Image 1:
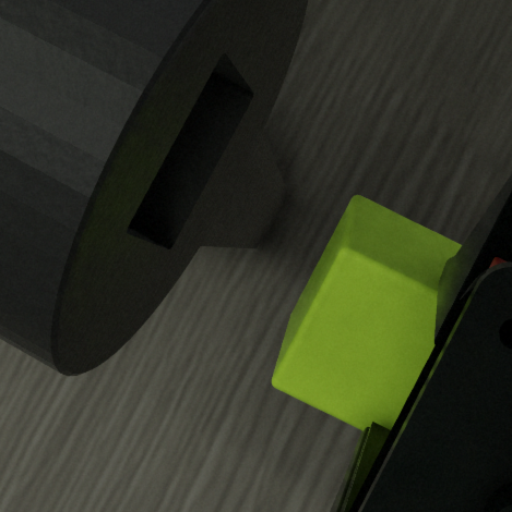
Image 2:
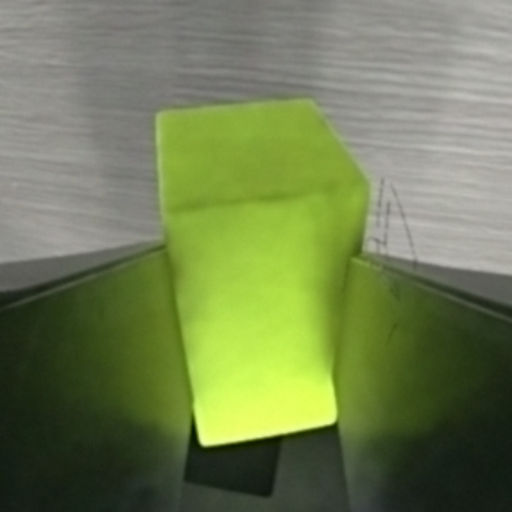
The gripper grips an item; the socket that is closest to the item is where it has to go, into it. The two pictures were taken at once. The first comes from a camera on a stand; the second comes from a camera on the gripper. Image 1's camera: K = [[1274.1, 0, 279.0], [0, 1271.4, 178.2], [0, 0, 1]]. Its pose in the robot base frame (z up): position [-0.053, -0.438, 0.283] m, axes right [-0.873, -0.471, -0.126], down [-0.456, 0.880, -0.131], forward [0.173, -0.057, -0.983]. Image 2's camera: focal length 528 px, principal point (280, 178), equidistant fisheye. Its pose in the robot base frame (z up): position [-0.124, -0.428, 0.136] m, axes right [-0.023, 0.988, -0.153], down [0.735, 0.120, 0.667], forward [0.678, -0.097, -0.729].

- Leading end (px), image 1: (313, 284)
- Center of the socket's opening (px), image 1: (195, 157)
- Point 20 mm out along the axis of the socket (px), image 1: (310, 218)
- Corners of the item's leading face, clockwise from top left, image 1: (354, 190), (342, 246), (267, 387), (288, 316)
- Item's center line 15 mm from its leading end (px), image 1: (403, 328)
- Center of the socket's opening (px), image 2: (219, 424)
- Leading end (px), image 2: (255, 380)
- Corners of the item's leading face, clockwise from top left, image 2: (185, 339), (300, 323), (337, 424), (201, 448)
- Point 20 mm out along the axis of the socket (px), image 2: (212, 389)
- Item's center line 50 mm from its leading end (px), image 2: (250, 145)
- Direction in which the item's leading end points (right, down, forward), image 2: [-0.02, 0.85, 0.52]
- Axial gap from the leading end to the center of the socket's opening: 0.025 m
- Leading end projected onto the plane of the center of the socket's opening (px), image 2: (257, 425)
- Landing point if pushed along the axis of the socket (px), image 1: (170, 208)

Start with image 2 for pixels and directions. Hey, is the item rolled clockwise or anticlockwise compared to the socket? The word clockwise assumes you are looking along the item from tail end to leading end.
Anticlockwise

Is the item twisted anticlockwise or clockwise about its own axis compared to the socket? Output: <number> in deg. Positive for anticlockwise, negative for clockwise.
22

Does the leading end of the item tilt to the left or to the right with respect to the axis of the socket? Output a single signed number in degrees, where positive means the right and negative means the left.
-1

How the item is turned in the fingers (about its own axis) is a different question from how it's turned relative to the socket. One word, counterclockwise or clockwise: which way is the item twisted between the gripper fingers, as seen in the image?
counterclockwise

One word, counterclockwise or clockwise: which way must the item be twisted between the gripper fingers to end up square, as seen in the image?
clockwise

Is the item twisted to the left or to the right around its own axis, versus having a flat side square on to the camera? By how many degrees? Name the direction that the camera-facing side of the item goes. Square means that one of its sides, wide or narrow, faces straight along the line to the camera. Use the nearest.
Right, 10 deg

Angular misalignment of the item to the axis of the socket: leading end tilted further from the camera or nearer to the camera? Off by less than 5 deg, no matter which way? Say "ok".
Nearer

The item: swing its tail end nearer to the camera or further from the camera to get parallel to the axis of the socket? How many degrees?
Nearer, 11 deg

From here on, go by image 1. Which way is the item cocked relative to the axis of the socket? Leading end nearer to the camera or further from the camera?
Nearer

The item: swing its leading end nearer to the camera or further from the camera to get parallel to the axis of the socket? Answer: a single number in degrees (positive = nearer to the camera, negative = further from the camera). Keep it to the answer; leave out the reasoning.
-11
